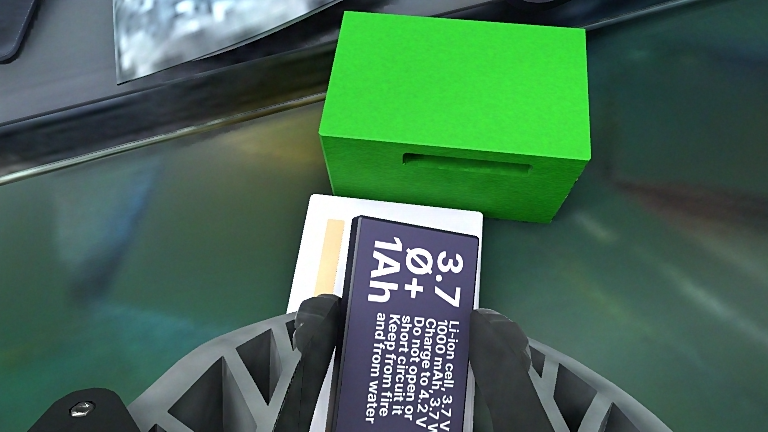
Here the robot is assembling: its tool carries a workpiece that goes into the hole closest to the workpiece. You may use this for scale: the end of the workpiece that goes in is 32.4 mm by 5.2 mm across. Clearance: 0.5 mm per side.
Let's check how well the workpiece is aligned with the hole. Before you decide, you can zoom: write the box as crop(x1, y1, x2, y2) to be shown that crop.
crop(200, 22, 610, 432)
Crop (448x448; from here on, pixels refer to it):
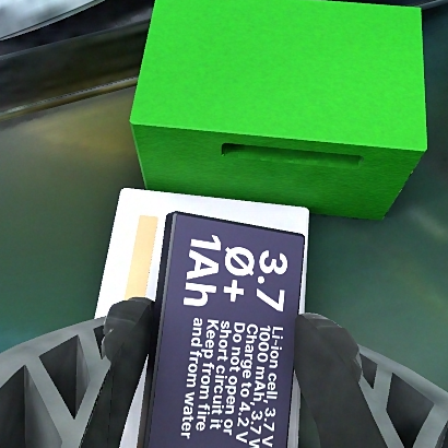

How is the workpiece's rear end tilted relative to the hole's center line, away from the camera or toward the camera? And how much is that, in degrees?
Away, 15 degrees

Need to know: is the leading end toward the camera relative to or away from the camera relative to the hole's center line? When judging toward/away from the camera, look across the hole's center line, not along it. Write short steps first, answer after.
Leading end at (238, 223), hole at (291, 156)
Gap along the axis ≈ 20.6 mm
Pushed straight in, it lands at (247, 143)
Its miss has a component of 9.4 px toward the camera
Scale that way ≈ 2.24 px/mm
Offset = 9.4 / 2.24 = 4.2 mm
Answer: Toward

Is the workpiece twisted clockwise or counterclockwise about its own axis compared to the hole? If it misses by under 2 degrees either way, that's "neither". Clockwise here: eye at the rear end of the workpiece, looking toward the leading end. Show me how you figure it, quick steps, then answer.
Across its leading end, its midline runs from (169, 210) to (301, 234)
Matched to the hole, that would run from (165, 215) to (312, 231)
So it's rolled about 26° clockwise
Answer: Clockwise

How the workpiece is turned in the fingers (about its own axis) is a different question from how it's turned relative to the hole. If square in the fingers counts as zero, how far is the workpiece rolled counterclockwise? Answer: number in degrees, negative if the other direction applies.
-23

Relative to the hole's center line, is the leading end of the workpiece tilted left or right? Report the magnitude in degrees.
Right, 1 degree
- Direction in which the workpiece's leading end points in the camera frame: [0.11, -0.98, 0.16]
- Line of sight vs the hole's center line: 59 degrees
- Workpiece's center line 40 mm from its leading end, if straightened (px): (217, 414)
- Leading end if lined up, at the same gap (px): (285, 235)
